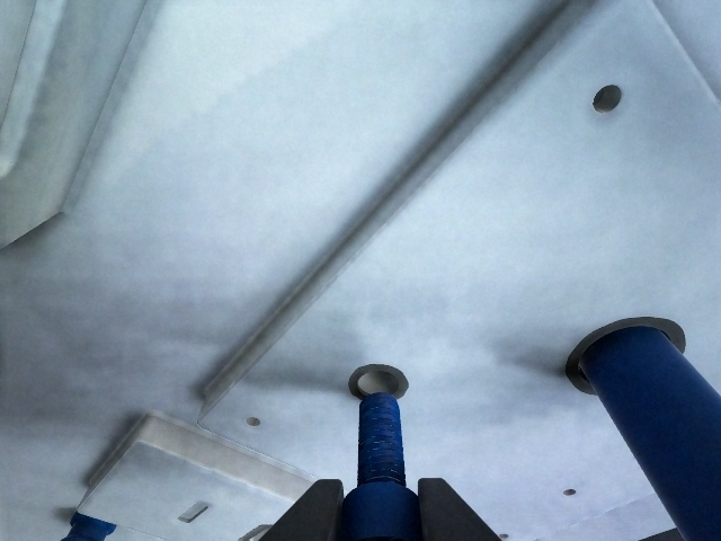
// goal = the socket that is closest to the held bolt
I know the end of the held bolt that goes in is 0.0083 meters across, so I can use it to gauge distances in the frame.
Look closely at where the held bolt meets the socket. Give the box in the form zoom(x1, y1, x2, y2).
zoom(260, 271, 530, 541)
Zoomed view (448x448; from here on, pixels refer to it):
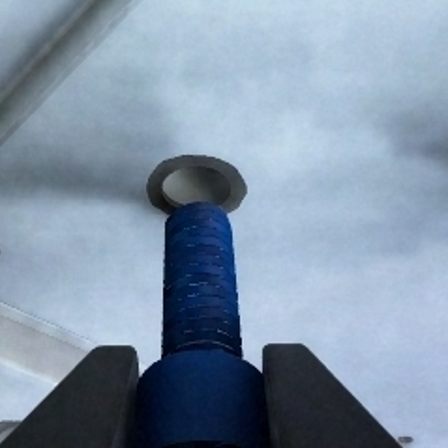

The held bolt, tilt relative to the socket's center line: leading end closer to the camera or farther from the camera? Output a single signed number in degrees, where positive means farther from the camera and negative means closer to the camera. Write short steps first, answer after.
Leading end at (198, 227)
20 mm back along its center line: (201, 386)
If it were straight, that would be at (203, 402)
The difference has a component of 13.6 px closer to the camera
At about 5.02 px/mm, that's 13.6 / 5.02 = 2.7 mm
Its rear end leans asin(2.7 / 20) = 8° that way, so its leading end points farther from the camera
Final answer: +8

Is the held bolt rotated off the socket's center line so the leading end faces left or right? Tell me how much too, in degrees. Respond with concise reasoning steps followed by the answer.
Leading end at (198, 227)
20 mm back along its center line: (201, 386)
If it were straight, that would be at (203, 402)
The difference has a component of 1.2 px left
At about 10.41 px/mm, that's 1.2 / 10.41 = 0.1 mm
Its rear end leans asin(0.1 / 20) = 0° that way
Final answer: 0 degrees

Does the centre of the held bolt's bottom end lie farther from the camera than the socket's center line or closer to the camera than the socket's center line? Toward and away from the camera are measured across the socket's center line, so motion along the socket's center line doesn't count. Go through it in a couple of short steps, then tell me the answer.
Leading end at (198, 227), socket at (196, 189)
Gap along the axis ≈ 4.3 mm
Pushed straight in, it lands at (197, 198)
Its miss has a component of 9.1 px farther from the camera
Scale that way ≈ 5.13 px/mm
Offset = 9.1 / 5.13 = 1.8 mm
Final answer: Farther
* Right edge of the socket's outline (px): (231, 189)
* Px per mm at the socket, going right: 7.8
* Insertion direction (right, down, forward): [0.02, -0.55, 0.83]
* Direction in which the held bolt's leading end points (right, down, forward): [0.03, -0.44, 0.90]
